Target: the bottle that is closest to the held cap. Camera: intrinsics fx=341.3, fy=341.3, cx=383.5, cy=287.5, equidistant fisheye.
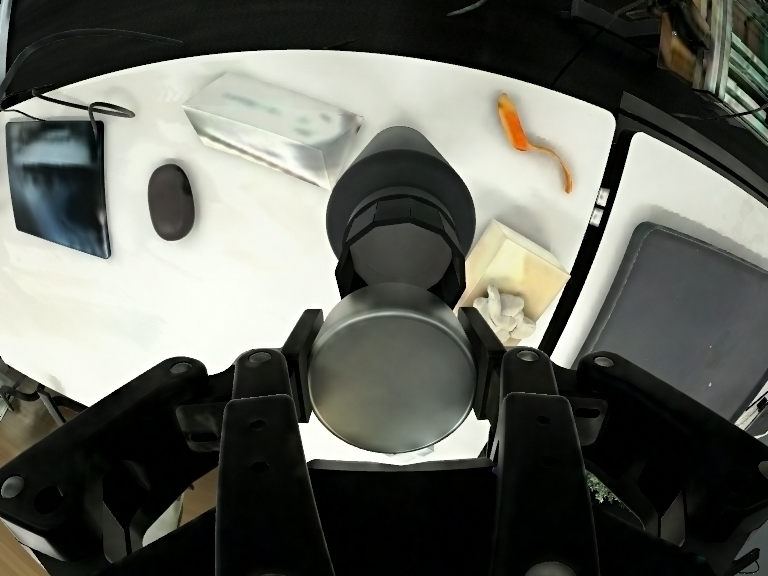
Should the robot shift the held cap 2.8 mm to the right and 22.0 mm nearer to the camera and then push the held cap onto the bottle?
Not yet. Swing the held cap's rear end 14.2° further from the camera, pivoting on its leading end. Then make that move, and slide it straight on.

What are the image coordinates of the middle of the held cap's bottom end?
(391, 353)

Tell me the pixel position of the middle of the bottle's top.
(401, 280)

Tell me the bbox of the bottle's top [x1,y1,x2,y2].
[335, 217, 466, 332]

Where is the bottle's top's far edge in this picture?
(399, 333)

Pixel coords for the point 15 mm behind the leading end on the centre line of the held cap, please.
(391, 376)

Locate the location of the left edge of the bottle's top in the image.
(334, 279)

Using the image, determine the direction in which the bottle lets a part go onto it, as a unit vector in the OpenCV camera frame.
[0.04, -0.50, 0.86]

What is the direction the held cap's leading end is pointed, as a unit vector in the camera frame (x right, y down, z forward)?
[0.03, -0.27, 0.96]

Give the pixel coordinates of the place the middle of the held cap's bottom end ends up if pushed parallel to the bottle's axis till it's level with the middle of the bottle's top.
(392, 333)
